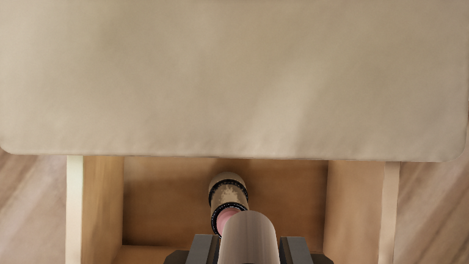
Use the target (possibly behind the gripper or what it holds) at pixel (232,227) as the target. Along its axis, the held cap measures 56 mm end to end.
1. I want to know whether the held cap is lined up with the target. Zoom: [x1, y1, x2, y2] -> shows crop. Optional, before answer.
[190, 164, 290, 264]
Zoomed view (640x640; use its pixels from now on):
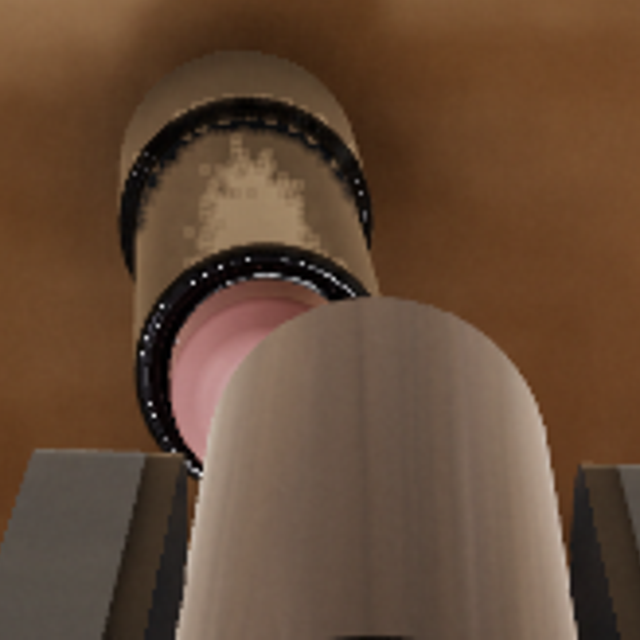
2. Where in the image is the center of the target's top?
[269, 404]
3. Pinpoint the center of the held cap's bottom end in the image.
[376, 465]
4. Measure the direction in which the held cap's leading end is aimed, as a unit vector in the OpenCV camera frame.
[0.03, -0.08, 1.00]
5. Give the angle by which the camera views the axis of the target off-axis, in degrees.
15
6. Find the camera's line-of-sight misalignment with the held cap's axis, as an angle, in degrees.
16
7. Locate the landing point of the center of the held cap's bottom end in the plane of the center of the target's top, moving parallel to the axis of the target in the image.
[361, 392]
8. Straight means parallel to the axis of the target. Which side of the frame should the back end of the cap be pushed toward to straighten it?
Right
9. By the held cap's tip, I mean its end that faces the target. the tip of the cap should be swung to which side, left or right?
left
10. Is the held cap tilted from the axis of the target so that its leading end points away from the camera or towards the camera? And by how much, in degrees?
1 deg away
